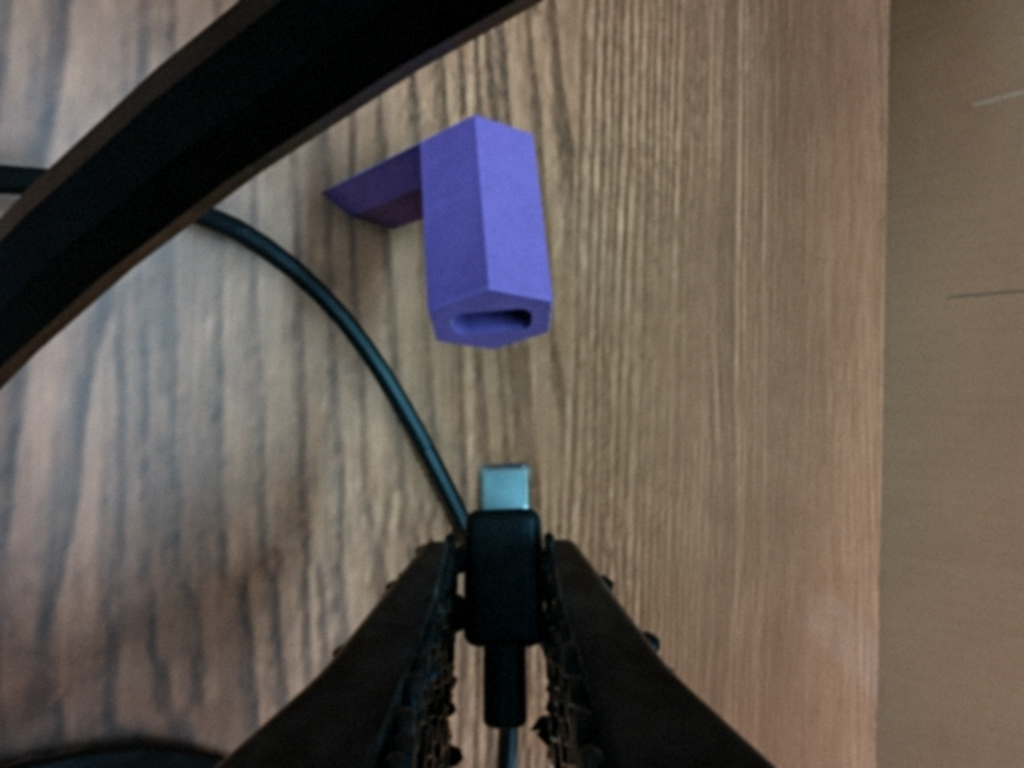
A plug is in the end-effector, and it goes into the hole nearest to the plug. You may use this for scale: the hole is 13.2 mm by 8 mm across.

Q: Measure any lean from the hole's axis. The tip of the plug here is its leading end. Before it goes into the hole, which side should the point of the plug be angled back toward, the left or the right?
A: It should be angled back toward the left.
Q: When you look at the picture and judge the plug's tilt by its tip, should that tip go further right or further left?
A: The tip should go further left.
